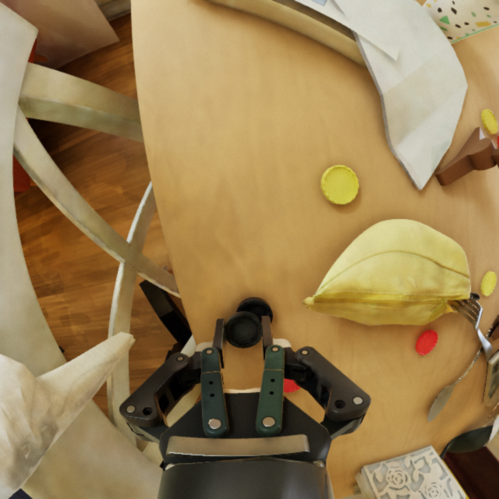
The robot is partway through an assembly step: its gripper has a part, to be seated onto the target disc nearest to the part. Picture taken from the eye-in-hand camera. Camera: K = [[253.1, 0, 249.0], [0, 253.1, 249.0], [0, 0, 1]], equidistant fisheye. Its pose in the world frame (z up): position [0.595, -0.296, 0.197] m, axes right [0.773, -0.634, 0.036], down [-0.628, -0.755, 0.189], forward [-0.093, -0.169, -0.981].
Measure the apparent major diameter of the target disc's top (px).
38 px
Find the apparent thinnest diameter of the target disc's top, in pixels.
33 px
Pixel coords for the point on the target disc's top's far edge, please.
(255, 333)
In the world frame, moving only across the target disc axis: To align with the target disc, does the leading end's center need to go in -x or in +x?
+x
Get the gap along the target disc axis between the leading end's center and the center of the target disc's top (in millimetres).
3.1 mm
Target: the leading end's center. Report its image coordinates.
(243, 328)
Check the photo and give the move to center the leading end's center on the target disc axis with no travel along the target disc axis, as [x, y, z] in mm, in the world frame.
[12.0, 0.7, 0.0]
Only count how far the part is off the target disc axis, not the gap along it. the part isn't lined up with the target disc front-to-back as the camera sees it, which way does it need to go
forward, toward the camera
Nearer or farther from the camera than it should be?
farther
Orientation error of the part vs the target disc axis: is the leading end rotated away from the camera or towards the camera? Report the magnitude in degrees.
0°
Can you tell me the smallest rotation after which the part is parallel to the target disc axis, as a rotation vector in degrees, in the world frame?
[0, -1, 0]
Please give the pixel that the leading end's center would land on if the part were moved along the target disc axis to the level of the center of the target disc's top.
(243, 326)
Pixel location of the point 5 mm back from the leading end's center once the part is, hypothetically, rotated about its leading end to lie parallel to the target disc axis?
(243, 330)
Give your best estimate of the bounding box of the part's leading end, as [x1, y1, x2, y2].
[224, 311, 262, 343]
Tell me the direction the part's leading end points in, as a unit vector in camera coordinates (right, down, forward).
[-0.05, -0.19, 0.98]
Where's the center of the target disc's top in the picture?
(254, 317)
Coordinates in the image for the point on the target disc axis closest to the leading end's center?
(254, 319)
